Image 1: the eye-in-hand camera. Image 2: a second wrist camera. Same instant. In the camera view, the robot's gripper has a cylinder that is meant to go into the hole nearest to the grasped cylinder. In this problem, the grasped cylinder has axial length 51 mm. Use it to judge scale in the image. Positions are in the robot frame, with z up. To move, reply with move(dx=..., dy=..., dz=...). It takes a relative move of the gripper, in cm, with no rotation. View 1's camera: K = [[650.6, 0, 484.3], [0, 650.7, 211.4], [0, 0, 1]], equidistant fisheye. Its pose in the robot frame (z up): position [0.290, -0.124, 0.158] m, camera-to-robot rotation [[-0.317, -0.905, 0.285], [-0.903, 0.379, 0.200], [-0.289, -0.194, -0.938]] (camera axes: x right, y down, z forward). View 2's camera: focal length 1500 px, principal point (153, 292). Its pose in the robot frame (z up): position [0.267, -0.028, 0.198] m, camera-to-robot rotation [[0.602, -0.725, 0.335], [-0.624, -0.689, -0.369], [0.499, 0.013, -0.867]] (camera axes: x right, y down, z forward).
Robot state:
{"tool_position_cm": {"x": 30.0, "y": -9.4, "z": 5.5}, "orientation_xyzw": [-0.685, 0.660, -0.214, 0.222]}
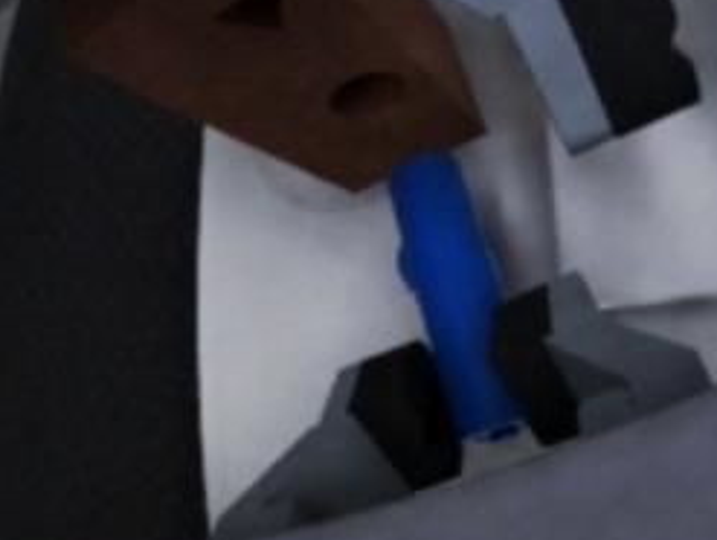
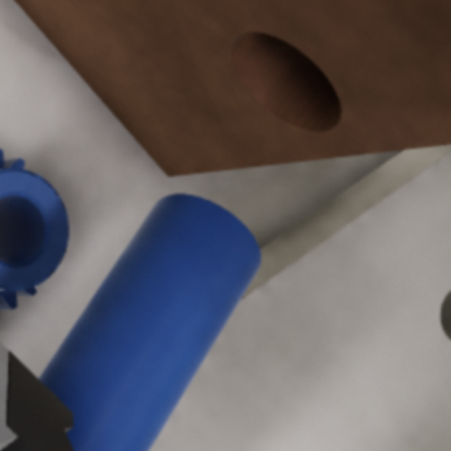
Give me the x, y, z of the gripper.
{"x": 30.0, "y": -9.4, "z": 5.5}
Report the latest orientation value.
[-0.685, 0.660, -0.214, 0.222]
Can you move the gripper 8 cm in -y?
move(dx=0.0, dy=-8.0, dz=0.0)
